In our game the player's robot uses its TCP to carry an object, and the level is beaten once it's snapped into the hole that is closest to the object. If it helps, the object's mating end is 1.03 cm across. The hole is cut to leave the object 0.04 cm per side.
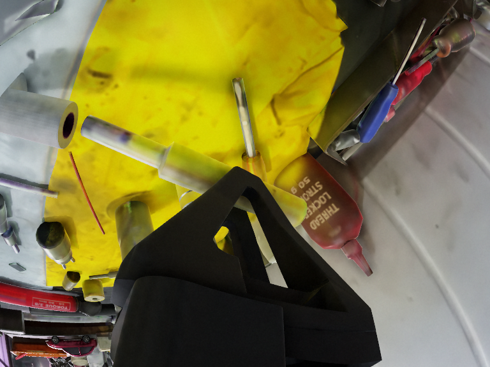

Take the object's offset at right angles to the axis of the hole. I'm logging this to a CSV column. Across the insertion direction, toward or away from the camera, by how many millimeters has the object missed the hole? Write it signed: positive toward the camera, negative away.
-2.3

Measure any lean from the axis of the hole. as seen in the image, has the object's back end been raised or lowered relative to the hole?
it's been lowered.

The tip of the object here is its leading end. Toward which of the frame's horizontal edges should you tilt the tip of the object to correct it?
Toward the bottom edge

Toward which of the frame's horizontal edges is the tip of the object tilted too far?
Toward the top edge

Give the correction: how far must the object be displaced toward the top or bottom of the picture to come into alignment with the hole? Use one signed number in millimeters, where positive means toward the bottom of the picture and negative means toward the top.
+2.0 mm

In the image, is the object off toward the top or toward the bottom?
Top
